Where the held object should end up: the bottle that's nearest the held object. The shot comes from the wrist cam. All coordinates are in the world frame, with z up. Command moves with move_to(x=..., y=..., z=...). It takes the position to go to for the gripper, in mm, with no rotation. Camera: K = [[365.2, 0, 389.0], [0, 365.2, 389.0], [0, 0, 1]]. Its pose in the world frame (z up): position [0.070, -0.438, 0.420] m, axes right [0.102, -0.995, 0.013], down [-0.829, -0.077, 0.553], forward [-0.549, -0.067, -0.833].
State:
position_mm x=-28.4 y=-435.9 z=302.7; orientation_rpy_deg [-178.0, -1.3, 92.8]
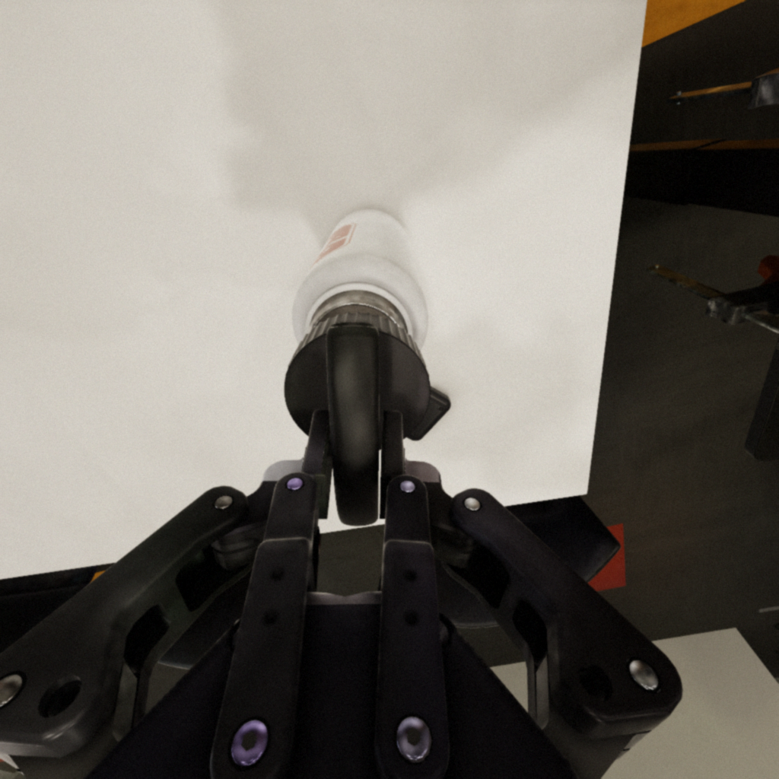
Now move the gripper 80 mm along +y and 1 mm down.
move_to(x=-28.4, y=-355.9, z=301.7)
